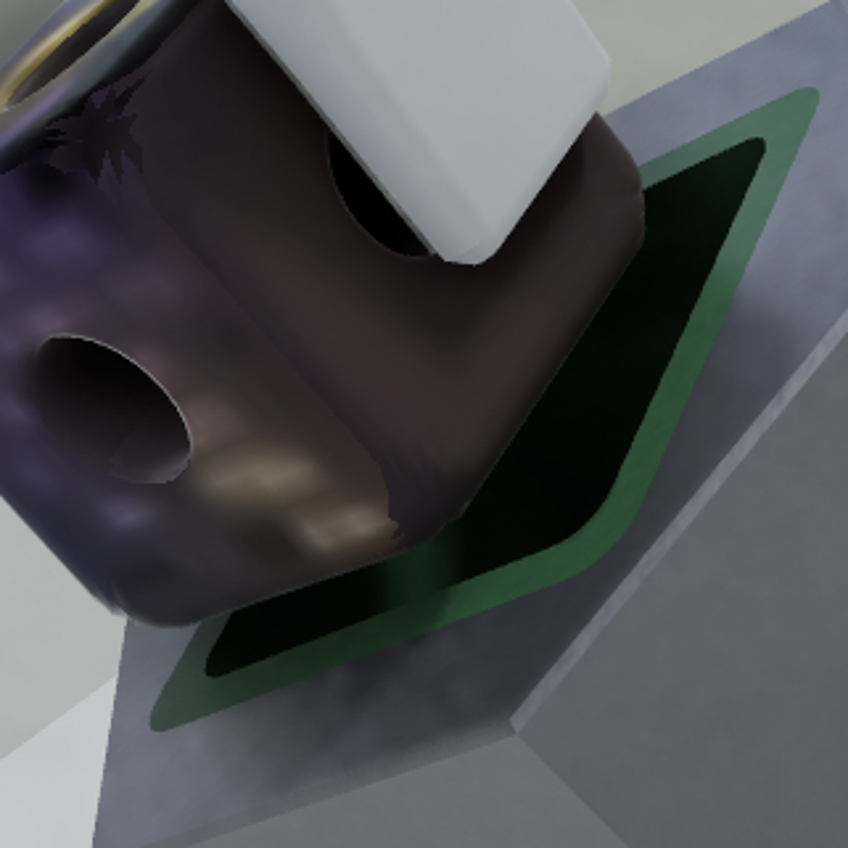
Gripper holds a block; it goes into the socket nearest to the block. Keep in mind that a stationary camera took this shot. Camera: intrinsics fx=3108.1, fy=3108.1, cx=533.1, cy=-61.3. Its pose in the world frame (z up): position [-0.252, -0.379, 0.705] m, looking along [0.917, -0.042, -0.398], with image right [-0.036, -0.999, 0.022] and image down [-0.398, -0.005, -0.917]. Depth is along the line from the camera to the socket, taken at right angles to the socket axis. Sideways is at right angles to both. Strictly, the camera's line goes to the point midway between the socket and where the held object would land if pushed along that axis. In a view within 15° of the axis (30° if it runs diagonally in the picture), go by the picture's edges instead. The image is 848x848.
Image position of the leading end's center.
(411, 429)
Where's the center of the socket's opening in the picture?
(487, 403)
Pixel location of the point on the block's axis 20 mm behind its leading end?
(218, 208)
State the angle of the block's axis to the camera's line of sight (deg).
73
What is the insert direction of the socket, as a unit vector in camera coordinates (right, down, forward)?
[0.65, 0.72, 0.26]
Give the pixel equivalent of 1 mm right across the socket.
15.2
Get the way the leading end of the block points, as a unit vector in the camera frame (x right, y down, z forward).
[0.62, 0.76, 0.21]
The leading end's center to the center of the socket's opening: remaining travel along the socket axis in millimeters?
2 mm
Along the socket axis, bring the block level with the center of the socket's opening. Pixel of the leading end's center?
(428, 447)
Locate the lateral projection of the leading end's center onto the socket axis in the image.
(469, 385)
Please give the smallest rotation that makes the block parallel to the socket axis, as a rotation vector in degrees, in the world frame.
[-2, -3, 2]
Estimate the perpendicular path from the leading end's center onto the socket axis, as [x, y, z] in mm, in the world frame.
[0.1, -3.8, 3.4]
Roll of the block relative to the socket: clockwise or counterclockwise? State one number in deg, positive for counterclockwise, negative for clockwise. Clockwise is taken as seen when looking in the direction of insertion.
-5
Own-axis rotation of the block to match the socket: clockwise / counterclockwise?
counterclockwise
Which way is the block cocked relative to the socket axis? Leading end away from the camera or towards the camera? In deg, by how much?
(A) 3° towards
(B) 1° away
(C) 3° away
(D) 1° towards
A
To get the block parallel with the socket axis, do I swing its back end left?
yes
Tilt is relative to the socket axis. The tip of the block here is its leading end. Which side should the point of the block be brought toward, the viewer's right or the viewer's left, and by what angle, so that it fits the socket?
The viewer's right, 3°
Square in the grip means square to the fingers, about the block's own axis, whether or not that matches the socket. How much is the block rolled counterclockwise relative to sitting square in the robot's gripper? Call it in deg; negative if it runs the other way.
1
